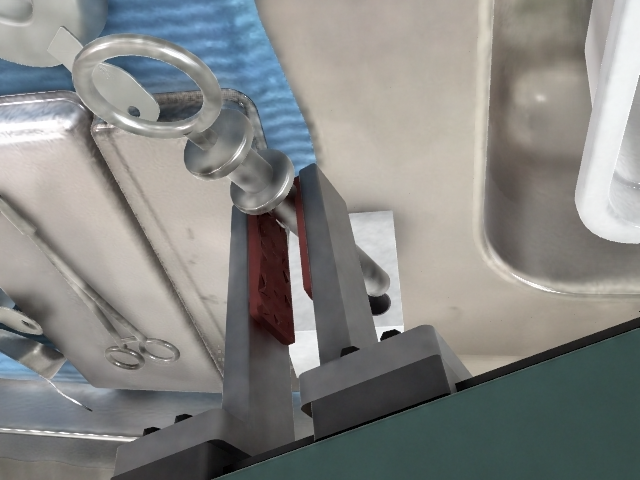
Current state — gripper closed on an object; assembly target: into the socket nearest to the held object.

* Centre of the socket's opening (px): (374, 302)
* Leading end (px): (378, 284)
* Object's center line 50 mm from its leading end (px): (309, 226)
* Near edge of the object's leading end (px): (381, 297)
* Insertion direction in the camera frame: [0.12, 0.66, 0.74]
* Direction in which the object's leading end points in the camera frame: [0.48, 0.40, 0.78]
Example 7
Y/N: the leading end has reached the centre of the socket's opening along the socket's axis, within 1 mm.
No
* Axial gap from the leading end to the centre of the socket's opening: 18.6 mm
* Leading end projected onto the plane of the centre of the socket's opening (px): (381, 314)
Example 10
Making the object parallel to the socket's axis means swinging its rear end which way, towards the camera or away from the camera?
Away
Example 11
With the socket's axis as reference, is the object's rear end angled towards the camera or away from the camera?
Towards
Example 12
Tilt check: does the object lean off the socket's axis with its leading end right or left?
Right
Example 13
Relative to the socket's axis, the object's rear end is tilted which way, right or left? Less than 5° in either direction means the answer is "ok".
Left
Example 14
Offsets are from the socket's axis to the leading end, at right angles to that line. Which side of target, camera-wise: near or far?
Near.
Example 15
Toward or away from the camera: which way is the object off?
Toward the camera
